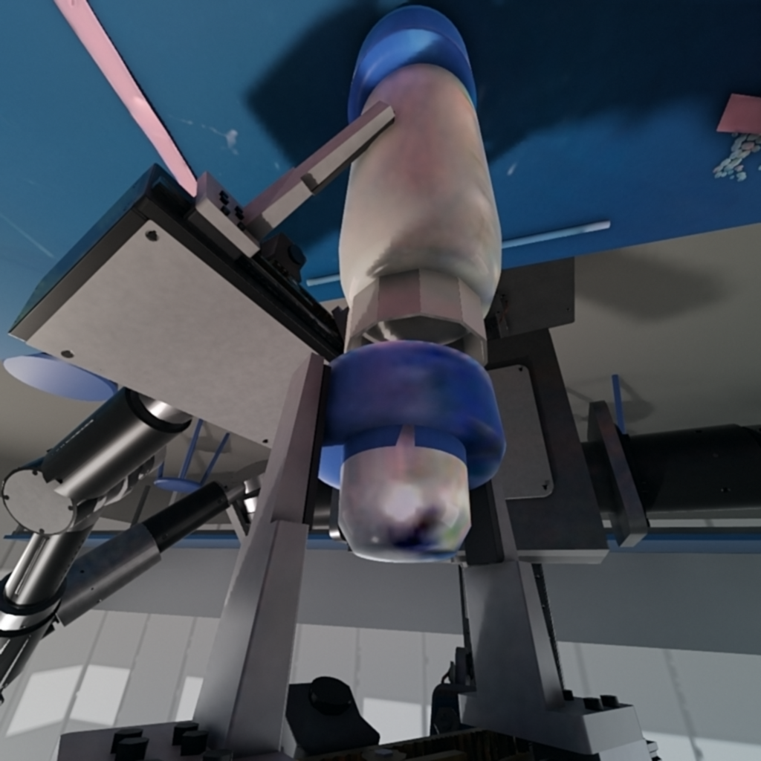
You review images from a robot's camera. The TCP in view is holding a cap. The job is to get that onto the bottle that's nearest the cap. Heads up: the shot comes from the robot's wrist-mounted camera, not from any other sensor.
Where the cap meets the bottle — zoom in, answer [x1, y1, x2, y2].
[170, 260, 630, 720]
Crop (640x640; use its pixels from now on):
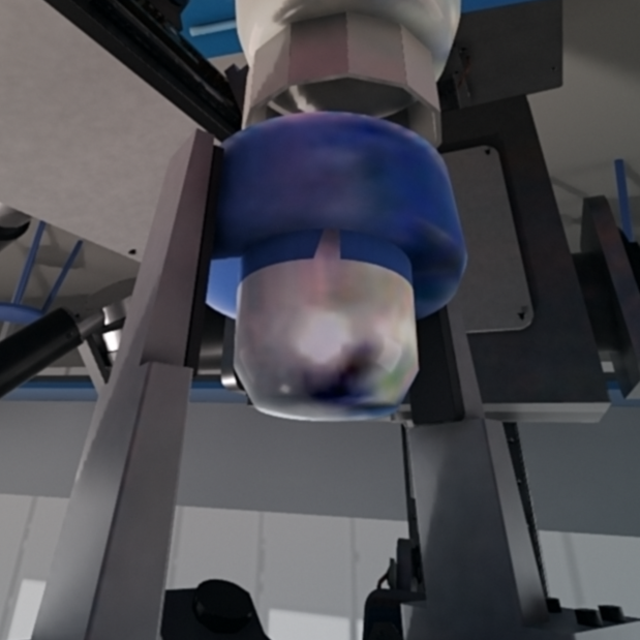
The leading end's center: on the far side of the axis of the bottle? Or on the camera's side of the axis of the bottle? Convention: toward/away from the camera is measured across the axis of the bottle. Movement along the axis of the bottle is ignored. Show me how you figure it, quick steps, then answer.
Leading end at (323, 195), bottle at (340, 141)
Gap along the axis ≈ 18.3 mm
Pushed straight on, it lands at (323, 134)
Its miss has a component of 6.7 px towards the camera
Scale that way ≈ 2.12 px/mm
Offset = 6.7 / 2.12 = 3.2 mm
Final answer: Camera's side
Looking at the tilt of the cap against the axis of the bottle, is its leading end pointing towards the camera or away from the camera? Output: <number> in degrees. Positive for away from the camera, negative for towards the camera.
+6
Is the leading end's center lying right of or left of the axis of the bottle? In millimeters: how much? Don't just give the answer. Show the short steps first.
Leading end at (323, 195), bottle at (340, 141)
Gap along the axis ≈ 18.3 mm
Pushed straight on, it lands at (323, 134)
Its miss has a component of 17.4 px left
Scale that way ≈ 3.73 px/mm
Offset = 17.4 / 3.73 = 4.7 mm
Final answer: 4.7 mm left
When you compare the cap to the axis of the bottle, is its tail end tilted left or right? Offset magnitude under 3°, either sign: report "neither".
neither
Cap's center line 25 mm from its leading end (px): (324, 291)
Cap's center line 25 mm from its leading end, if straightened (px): (322, 295)
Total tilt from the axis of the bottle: 6°
